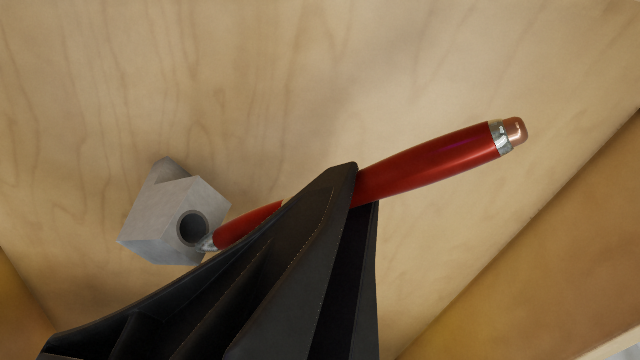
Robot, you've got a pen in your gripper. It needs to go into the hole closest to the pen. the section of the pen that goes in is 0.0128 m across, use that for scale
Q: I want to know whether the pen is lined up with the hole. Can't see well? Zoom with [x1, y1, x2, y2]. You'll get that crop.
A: [140, 190, 270, 320]
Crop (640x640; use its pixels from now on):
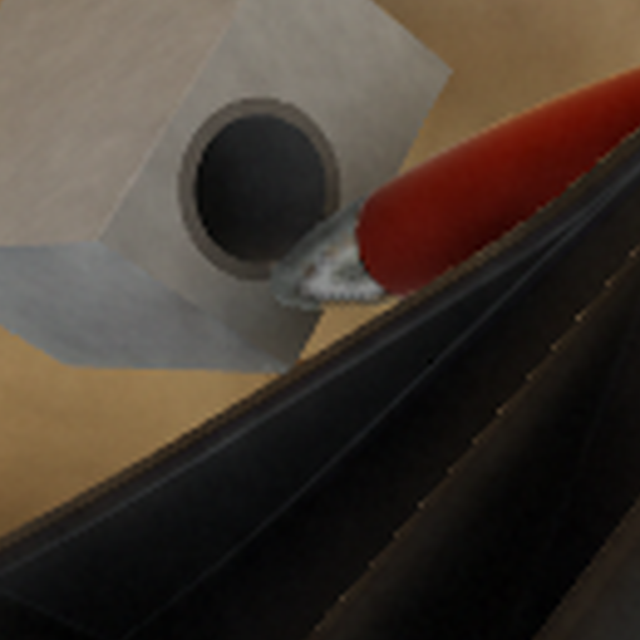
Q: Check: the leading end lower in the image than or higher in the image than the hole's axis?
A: Lower
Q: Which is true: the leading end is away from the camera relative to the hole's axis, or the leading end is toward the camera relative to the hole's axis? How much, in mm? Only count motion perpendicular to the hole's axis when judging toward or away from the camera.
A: Away, 1 mm
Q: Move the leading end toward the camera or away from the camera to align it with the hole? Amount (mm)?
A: Toward, 1 mm
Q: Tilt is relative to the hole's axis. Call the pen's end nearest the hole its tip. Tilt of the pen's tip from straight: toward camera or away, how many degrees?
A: Toward, 7°
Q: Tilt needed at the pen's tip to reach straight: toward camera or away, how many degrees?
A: Away, 7°
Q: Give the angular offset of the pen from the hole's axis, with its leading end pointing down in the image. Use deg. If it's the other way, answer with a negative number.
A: 13
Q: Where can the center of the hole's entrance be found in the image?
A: [262, 188]
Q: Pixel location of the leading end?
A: [284, 284]
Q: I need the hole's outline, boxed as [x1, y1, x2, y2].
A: [194, 114, 326, 263]
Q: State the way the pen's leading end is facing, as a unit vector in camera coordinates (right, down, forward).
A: [-0.81, 0.32, 0.49]
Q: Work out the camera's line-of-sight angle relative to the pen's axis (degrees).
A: 42°
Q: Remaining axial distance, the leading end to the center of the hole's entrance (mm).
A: 2 mm
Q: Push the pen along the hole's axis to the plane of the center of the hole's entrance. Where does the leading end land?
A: [269, 285]
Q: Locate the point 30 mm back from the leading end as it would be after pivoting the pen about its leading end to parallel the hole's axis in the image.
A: [502, 281]
